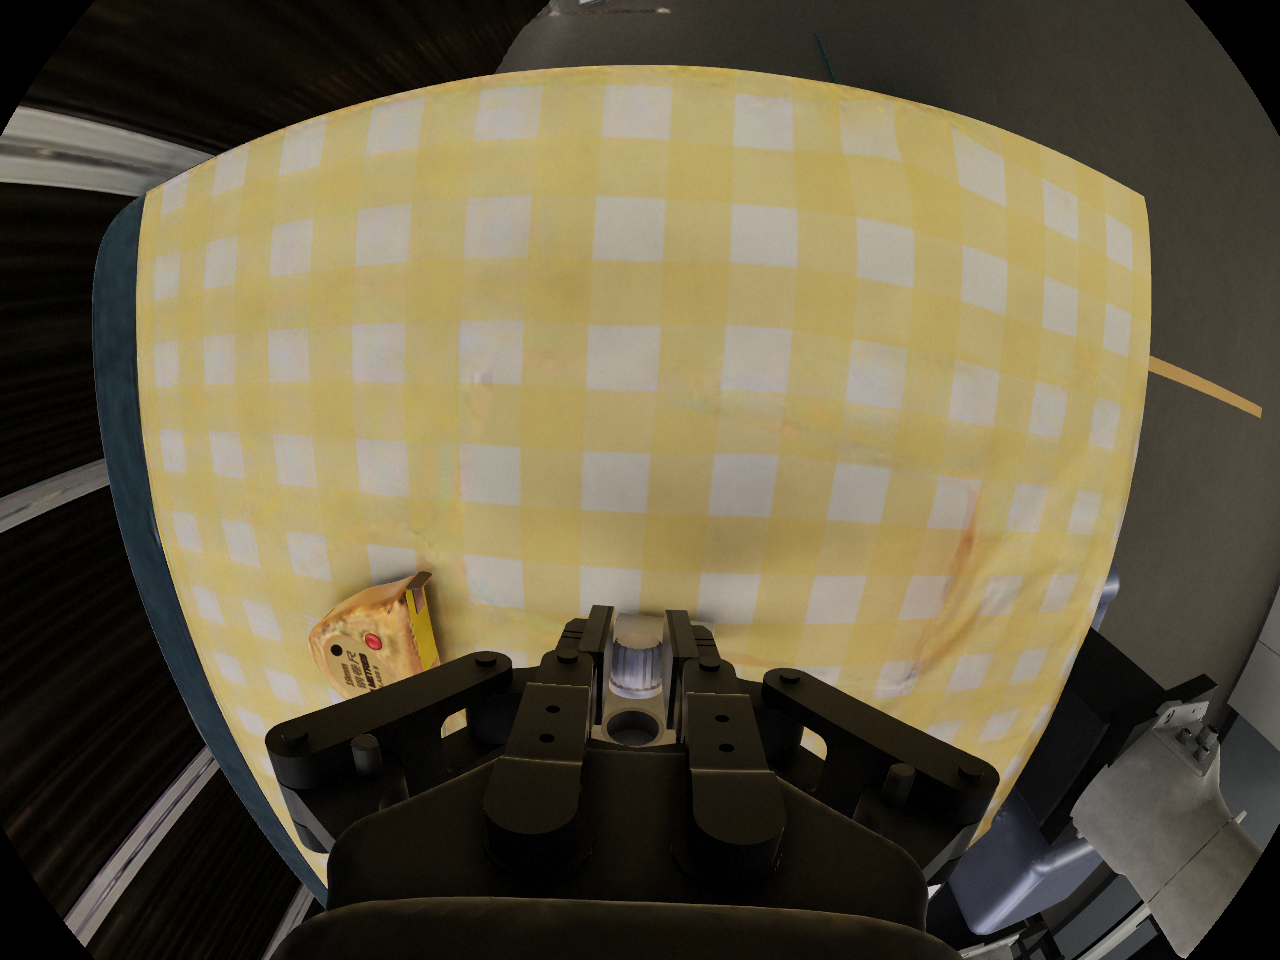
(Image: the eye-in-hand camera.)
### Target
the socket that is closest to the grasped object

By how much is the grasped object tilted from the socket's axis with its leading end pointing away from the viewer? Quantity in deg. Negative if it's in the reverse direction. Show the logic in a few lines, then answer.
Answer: If it were straight, the grasped object would be seen about 50° from end-on
It's seen about 63° from end-on
Its back end leans 63 - 50 = 13° away from the viewer, so its leading end points toward the viewer
Answer: -13
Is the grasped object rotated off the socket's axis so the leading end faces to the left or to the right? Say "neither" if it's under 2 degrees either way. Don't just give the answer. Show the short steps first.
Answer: Leading end at (635, 686)
10 mm back along its center line: (637, 659)
If it were straight, that would be at (636, 662)
The difference has a component of 0.3 px to the right
At about 3.19 px/mm, that's 0.3 / 3.19 = 0.1 mm
Its back end leans asin(0.1 / 10) = 1° that way, so its leading end points to the left
Answer: neither
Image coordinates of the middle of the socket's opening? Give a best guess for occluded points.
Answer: (632, 727)
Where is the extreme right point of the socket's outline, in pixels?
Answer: (659, 728)
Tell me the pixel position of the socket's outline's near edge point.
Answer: (632, 746)
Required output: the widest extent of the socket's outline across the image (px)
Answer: 52
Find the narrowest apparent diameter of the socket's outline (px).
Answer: 35
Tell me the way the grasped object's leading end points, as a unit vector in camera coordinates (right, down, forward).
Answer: [-0.05, 1.00, 0.05]
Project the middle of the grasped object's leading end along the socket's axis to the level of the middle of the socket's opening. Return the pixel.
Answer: (633, 728)
